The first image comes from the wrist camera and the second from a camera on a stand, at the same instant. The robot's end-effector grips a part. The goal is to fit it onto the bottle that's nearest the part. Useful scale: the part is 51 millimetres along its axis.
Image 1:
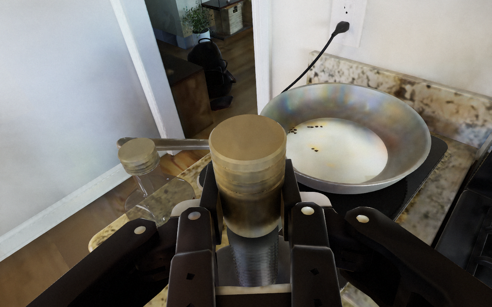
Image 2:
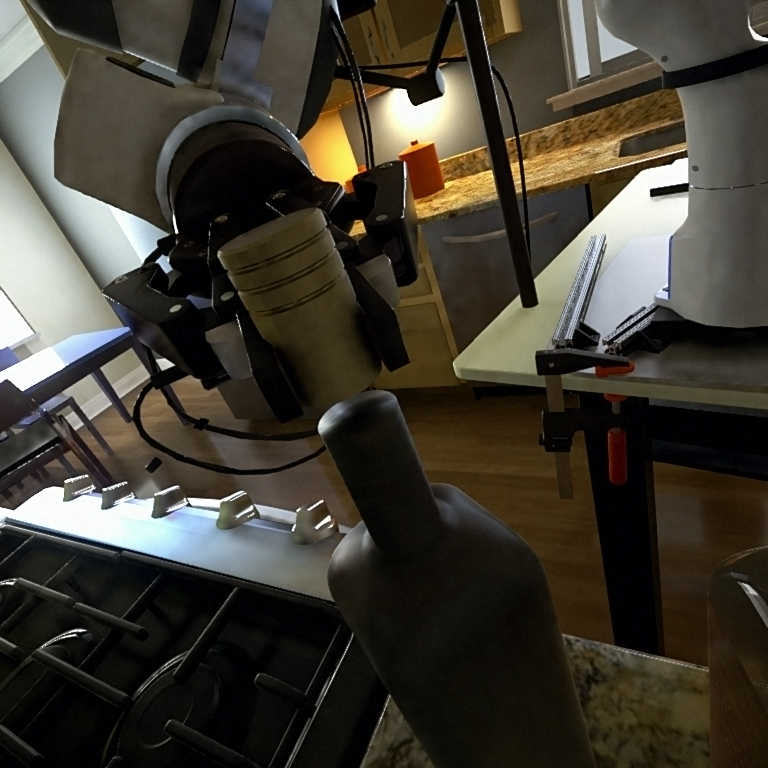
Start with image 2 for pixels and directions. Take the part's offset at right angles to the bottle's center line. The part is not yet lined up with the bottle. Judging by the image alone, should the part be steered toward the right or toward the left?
Toward the right
